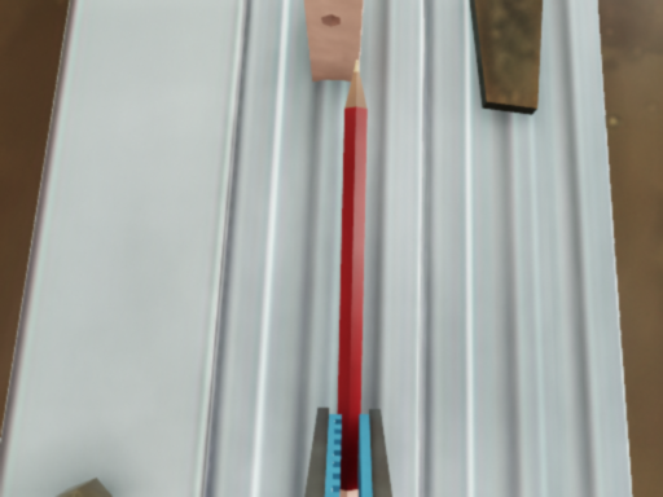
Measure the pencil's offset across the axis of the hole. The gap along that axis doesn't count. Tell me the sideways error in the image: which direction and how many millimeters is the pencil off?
Right, 8.8 mm

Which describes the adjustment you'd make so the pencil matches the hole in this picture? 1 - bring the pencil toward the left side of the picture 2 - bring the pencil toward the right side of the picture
1

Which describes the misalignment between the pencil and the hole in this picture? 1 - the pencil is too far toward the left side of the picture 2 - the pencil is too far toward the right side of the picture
2

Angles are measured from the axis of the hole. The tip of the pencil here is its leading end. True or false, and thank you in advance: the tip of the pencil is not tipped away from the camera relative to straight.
True
